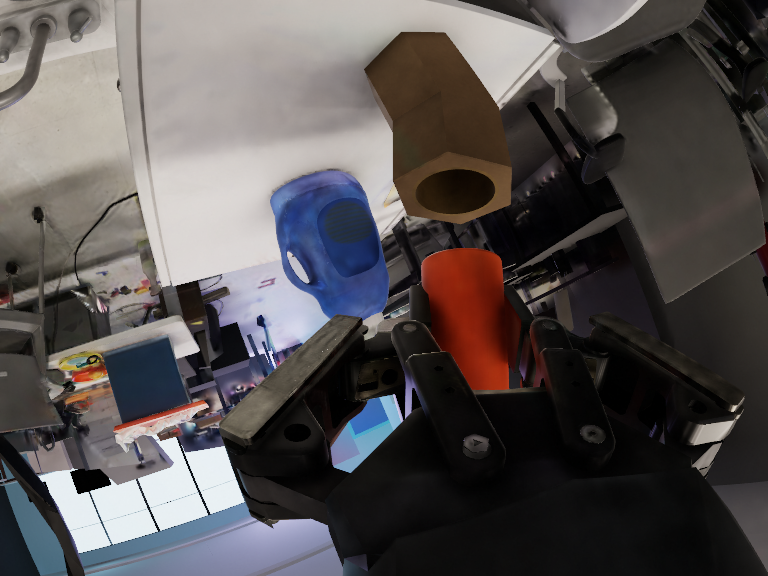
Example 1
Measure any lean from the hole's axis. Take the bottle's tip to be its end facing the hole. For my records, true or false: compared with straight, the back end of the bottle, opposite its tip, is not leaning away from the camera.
False

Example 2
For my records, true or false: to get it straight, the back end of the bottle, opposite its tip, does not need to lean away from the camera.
True

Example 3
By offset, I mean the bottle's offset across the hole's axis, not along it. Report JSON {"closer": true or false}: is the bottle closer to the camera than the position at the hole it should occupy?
{"closer": false}

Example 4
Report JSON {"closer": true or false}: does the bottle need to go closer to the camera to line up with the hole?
{"closer": true}

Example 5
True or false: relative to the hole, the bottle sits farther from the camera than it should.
True
